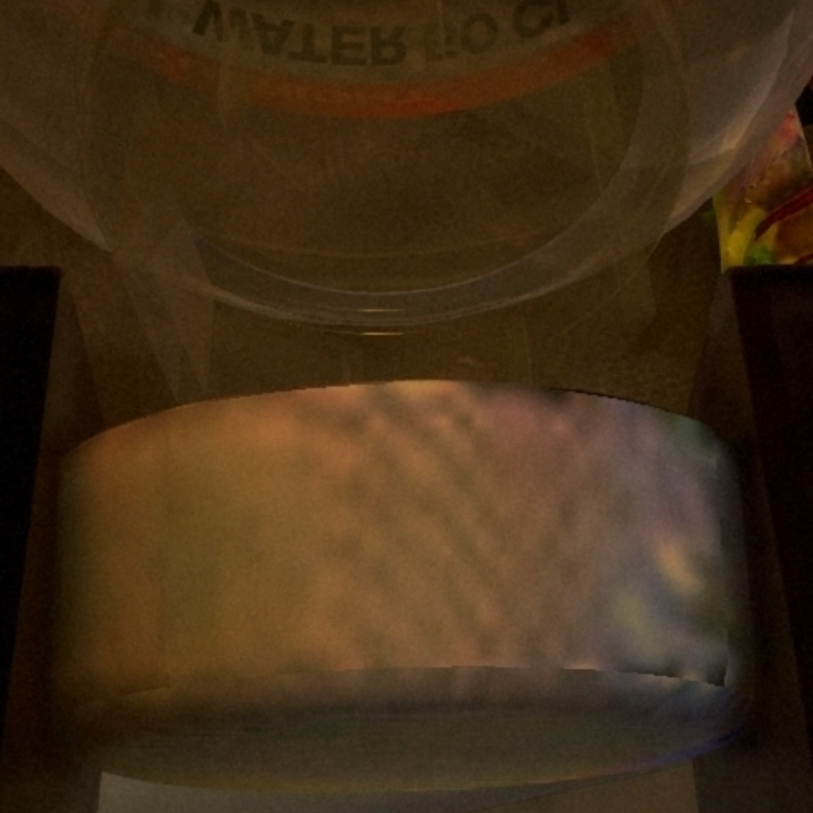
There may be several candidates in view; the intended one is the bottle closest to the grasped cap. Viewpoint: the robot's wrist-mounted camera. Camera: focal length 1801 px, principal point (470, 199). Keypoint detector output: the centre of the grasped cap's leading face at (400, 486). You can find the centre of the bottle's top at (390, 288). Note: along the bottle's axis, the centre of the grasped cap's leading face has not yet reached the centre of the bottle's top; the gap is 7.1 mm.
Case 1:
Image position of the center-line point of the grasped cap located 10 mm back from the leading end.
(405, 730)

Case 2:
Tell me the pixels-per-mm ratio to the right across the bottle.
23.0

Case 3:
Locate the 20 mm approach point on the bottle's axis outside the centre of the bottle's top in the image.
(402, 674)

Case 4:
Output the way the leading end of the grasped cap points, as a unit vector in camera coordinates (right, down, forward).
[-0.03, -0.91, 0.41]

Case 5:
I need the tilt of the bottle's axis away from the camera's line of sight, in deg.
42.7

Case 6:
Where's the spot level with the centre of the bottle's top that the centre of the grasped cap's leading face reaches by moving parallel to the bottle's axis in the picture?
(396, 366)

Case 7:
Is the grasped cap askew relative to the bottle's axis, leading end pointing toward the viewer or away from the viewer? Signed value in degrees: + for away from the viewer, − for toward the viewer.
-26.0

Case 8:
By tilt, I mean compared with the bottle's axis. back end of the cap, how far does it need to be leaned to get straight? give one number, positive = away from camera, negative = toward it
-26.0°

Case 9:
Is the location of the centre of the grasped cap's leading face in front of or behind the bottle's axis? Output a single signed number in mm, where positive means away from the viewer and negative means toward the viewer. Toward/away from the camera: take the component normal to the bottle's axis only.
4.8

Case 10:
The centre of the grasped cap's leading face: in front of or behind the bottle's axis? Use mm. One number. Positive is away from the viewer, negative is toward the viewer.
4.8

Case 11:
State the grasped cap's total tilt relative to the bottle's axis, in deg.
26.0
